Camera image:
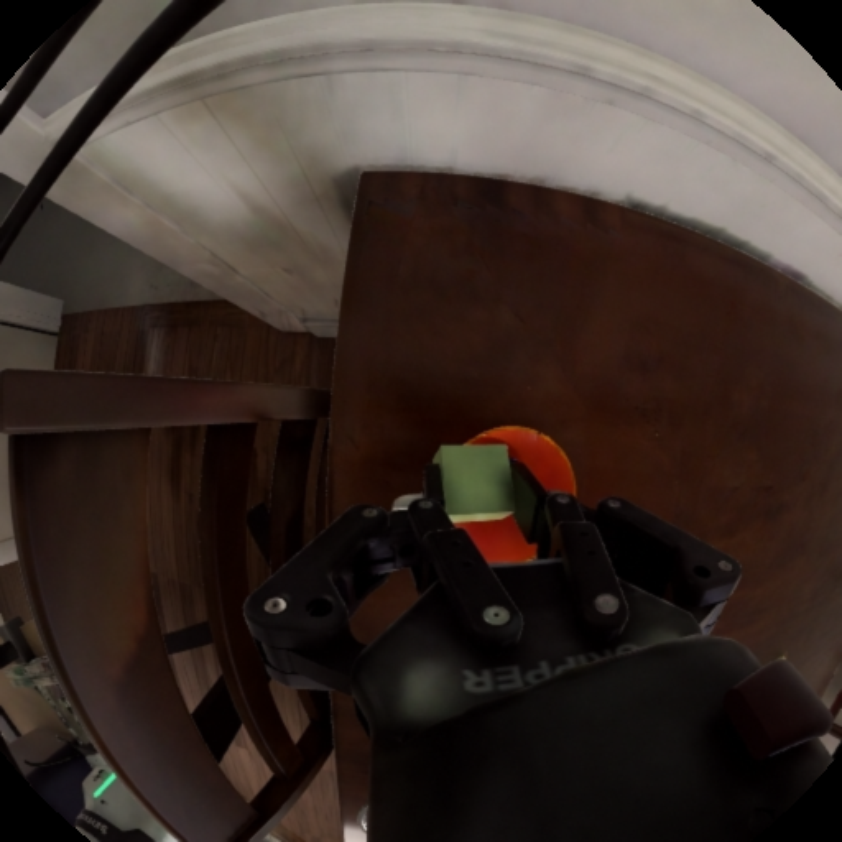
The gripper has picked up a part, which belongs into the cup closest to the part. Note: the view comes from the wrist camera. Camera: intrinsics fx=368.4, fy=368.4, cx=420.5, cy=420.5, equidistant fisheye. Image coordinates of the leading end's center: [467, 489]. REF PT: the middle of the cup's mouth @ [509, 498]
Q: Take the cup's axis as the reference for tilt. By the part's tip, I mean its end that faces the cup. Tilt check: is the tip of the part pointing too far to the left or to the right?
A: left
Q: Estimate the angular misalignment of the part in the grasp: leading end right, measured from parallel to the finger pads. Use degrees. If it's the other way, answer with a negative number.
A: -6
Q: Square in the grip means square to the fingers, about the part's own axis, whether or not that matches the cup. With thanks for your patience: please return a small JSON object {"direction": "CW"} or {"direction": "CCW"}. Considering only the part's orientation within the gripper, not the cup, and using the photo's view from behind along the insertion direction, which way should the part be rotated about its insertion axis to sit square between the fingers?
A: {"direction": "CW"}
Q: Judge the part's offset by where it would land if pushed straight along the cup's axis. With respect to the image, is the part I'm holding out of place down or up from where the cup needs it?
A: up
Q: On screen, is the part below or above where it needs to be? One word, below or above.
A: above
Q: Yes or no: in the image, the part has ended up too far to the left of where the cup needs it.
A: Yes
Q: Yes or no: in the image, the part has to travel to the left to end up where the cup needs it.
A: No
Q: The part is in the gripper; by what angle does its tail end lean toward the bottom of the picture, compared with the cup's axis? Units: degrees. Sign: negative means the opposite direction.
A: -26
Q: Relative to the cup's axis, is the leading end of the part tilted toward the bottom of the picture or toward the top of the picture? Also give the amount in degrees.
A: down, 26°
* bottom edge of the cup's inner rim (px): [506, 563]
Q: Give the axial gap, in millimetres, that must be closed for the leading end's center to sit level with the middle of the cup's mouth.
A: Hard to tell at this size: probably 0 to 21 mm. A closer look would help.
